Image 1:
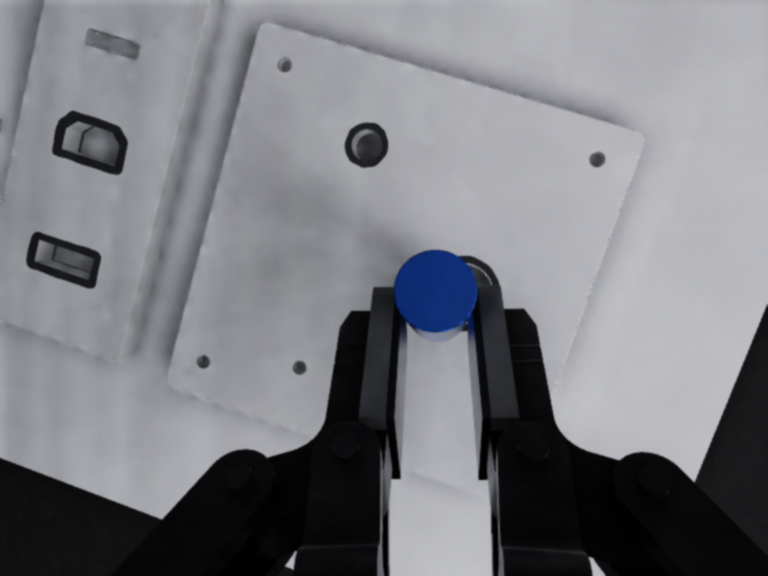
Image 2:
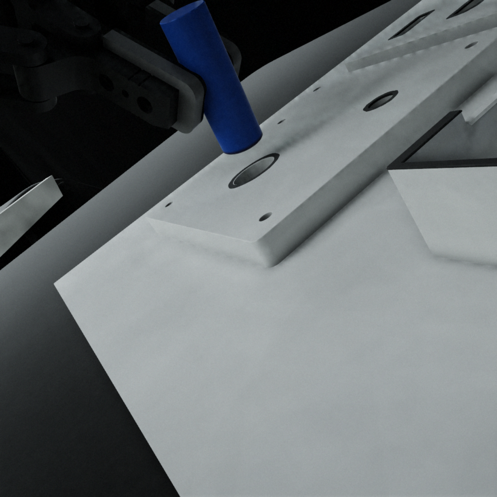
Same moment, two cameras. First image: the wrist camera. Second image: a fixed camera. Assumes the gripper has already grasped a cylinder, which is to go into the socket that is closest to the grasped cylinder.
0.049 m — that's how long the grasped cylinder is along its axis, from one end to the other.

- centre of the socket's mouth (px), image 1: [461, 293]
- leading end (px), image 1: [437, 312]
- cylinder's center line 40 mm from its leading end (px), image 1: [435, 295]
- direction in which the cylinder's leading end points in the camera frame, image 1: [0.09, 0.12, 0.99]
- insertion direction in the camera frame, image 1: [0.14, -0.10, 0.99]
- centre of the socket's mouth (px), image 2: [253, 170]
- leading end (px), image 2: [243, 143]
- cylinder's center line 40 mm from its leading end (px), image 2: [194, 38]
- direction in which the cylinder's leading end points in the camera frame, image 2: [0.39, 0.75, 0.54]
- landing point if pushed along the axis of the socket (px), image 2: [255, 163]
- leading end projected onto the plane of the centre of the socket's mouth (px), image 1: [439, 307]
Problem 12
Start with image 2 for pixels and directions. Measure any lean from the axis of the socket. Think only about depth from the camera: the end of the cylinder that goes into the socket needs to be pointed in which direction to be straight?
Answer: Toward the camera
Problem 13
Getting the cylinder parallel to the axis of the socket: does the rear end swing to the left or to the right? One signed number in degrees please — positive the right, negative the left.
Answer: -7
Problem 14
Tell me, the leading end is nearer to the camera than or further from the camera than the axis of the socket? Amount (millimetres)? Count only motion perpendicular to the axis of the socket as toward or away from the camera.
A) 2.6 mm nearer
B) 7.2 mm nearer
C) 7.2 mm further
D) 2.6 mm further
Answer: C
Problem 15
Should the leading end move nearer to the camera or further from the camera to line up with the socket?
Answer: nearer
